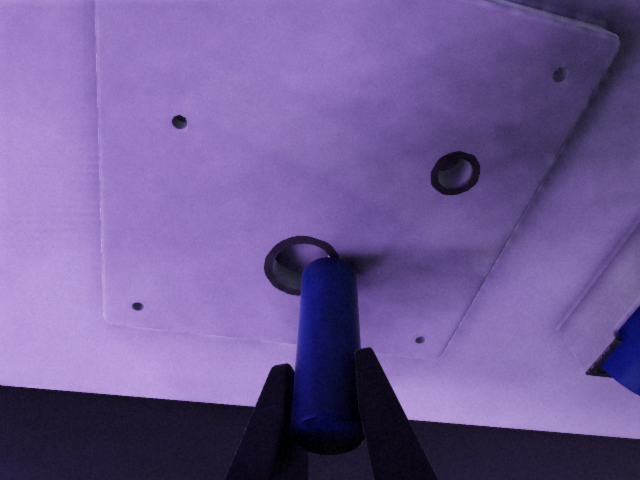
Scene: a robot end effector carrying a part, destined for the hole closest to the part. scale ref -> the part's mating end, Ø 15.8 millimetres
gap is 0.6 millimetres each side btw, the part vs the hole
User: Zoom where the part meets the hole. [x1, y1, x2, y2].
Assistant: [200, 170, 500, 470]
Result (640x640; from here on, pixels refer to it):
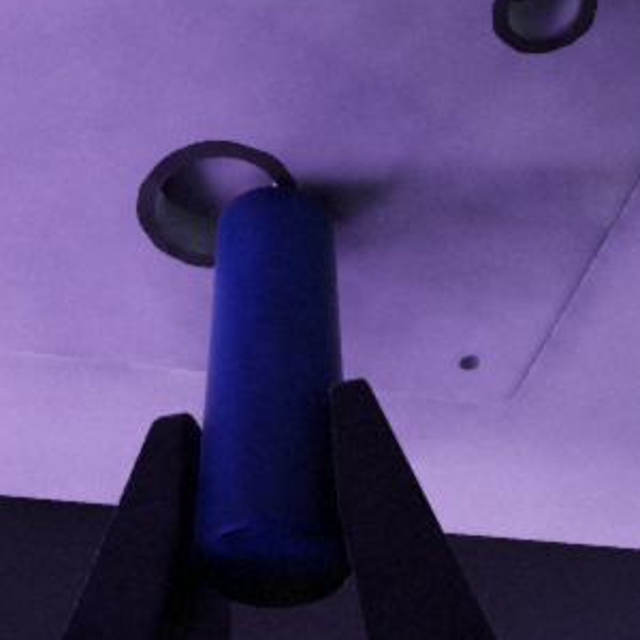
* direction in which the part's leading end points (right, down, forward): [0.03, -0.61, 0.79]
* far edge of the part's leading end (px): (279, 271)
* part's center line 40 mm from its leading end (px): (272, 484)
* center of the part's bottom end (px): (276, 228)
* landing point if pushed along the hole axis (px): (274, 219)
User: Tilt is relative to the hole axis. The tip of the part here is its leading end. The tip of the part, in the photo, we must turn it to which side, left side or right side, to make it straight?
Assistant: left
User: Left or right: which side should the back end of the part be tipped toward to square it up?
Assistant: Right
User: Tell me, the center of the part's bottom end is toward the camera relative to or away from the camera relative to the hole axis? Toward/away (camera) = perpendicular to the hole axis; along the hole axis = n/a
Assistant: away
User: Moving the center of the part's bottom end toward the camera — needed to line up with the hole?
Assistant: yes
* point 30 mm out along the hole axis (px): (229, 381)
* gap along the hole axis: 1.9 mm
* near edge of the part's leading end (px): (272, 183)
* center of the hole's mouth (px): (219, 207)
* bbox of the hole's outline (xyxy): [155, 157, 281, 254]
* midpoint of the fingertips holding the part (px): (261, 418)
